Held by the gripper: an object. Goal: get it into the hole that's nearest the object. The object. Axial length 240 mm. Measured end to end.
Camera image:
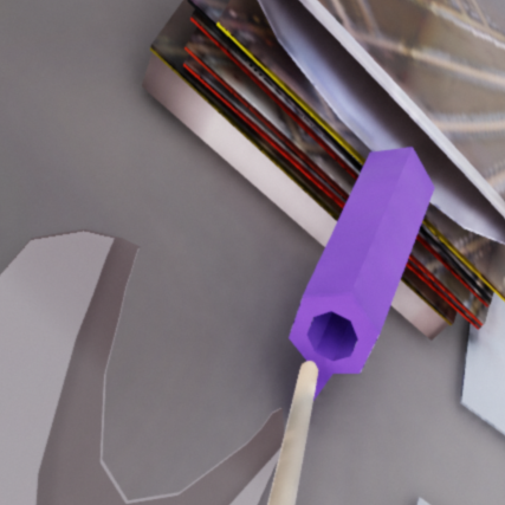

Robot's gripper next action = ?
Tilt the object's tail end 8° left and 2° away from the camera, pivoting on its leading end. Shift the object 1.5 mm right and 4.8 mm towards the camera. Then slide it straight in.
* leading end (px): (310, 365)
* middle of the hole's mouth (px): (332, 337)
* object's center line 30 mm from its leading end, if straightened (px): (254, 495)
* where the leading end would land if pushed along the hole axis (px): (314, 355)
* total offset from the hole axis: 5.0 mm
